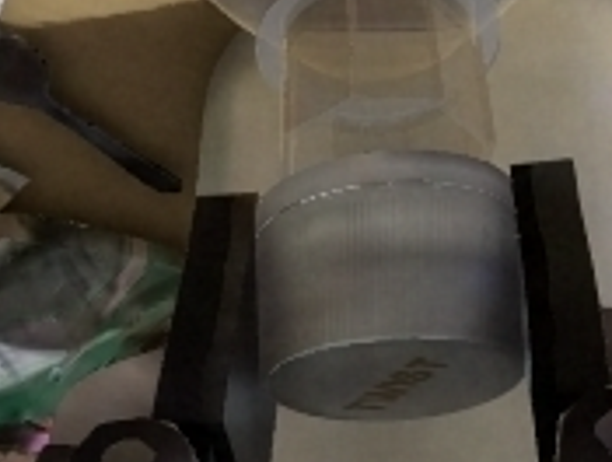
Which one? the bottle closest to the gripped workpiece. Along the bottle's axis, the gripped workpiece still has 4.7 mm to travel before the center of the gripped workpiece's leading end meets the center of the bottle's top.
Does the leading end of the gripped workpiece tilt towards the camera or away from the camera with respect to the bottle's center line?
Towards

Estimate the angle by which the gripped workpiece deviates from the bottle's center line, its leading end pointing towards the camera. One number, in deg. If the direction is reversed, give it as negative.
10

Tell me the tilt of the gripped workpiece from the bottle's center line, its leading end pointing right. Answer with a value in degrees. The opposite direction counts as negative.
0

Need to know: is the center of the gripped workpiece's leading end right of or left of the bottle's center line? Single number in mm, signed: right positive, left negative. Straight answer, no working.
-0.3

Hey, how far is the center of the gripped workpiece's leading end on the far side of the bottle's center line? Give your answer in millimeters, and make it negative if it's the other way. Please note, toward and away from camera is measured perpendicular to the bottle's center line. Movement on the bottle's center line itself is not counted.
3.5

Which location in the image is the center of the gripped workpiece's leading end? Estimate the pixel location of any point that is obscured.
[386, 214]

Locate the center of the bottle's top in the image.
[386, 166]

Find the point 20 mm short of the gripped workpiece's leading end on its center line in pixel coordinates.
[396, 372]

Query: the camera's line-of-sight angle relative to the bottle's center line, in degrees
51°

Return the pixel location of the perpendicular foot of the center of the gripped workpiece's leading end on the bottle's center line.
[388, 197]

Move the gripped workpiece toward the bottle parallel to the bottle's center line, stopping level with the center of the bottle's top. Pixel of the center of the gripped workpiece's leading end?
[385, 184]

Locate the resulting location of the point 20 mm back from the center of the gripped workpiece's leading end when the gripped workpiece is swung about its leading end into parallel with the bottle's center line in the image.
[395, 360]

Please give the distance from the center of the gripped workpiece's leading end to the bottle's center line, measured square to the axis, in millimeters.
3.5 mm
